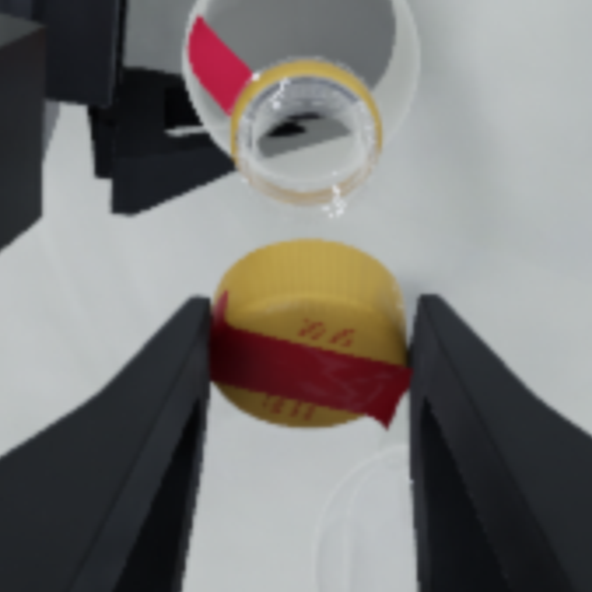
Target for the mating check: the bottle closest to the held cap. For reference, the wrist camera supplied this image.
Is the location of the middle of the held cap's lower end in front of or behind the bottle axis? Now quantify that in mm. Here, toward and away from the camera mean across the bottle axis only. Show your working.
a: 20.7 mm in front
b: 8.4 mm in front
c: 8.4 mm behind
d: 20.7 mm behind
Leading end at (308, 312), bottle at (308, 167)
Gap along the axis ≈ 33.3 mm
Pushed straight on, it lands at (305, 205)
Its miss has a component of 38.4 px away from the viewer
Scale that way ≈ 4.58 px/mm
Offset = 38.4 / 4.58 = 8.4 mm
Answer: c
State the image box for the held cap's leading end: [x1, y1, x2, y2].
[212, 239, 403, 374]
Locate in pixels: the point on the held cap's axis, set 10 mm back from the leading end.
(307, 358)
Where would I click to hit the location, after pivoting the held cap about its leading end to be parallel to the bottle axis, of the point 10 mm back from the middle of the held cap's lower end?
(309, 354)
